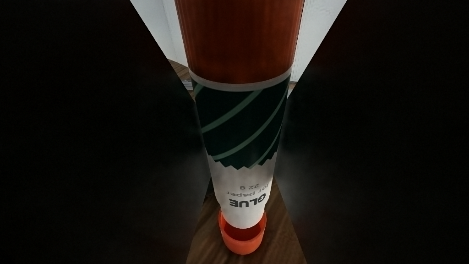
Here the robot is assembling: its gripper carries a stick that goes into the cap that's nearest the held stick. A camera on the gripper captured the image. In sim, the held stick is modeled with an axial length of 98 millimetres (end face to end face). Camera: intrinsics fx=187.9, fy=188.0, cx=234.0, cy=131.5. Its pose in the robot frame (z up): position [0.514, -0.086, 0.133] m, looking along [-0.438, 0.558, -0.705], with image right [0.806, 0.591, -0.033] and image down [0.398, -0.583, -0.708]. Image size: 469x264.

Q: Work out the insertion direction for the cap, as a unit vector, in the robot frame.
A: [0.00, 0.00, -1.00]
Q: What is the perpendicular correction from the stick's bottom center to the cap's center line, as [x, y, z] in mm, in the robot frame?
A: [2.0, -3.2, 0.0]
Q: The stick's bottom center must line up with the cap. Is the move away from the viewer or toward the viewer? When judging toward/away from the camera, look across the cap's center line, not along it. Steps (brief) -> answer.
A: Bottom at [242, 206], cap at [242, 216]
Gap along the axis ≈ 5.3 mm
Pushed straight in, it lands at [242, 210]
Its miss has a component of 6.7 px away from the viewer
Scale that way ≈ 1.8 px/mm
Offset = 6.7 / 1.8 = 3.7 mm
Final answer: toward
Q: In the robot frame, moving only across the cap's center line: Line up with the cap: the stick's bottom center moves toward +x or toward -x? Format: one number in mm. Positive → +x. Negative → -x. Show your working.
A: Move to the right ≈ -0.2 mm, along [0.82, 0.57, 0.00]
Move away from the viewer ≈ -3.7 mm, along [-0.57, 0.82, 0.00]
x: -0.2 × 0.82 + -3.7 × -0.57 = 1.9 mm
Final answer: +1.9
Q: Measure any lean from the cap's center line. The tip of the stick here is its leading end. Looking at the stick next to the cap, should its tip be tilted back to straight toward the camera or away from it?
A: Its tip should be tilted back away from the camera.
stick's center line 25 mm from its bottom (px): [242, 180]
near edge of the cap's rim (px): [242, 241]
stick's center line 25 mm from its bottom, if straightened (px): [242, 182]
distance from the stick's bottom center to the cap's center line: 3.7 mm
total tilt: 2°
